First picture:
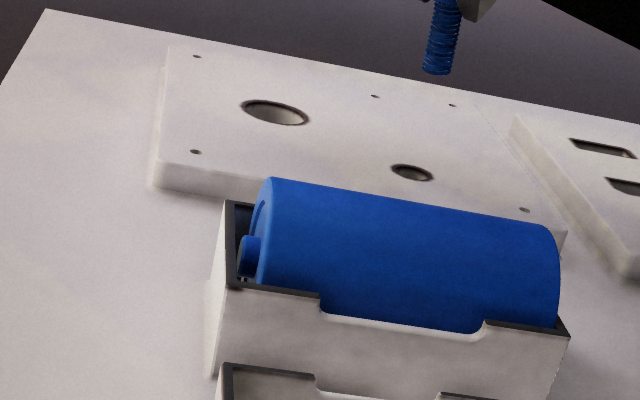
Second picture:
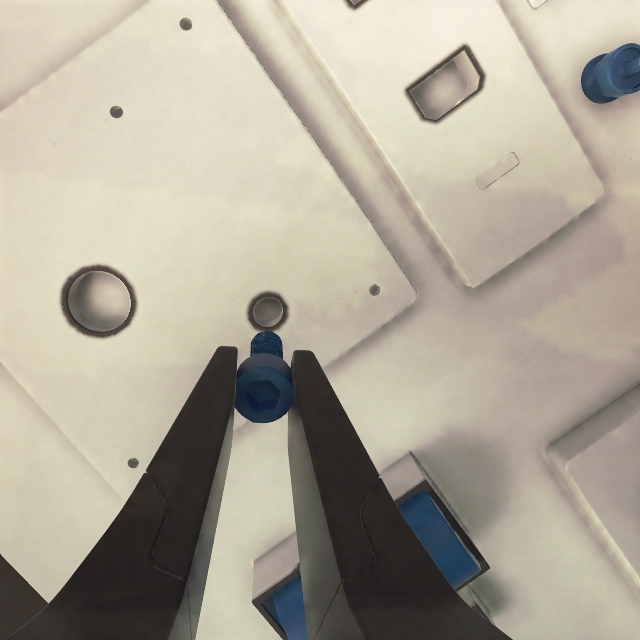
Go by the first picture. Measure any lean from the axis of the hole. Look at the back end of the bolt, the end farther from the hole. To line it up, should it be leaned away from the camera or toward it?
Away

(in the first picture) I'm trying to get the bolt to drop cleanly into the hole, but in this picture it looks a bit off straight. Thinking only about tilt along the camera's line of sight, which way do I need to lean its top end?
Away from the camera

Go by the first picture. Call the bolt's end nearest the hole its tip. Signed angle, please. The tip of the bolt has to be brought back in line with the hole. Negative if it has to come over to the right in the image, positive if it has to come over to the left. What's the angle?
4°

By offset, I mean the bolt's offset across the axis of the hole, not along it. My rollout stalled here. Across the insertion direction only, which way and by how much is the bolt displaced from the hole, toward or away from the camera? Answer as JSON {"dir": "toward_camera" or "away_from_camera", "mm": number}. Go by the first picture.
{"dir": "toward_camera", "mm": 3}

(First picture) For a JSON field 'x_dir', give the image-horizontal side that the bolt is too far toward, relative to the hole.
left
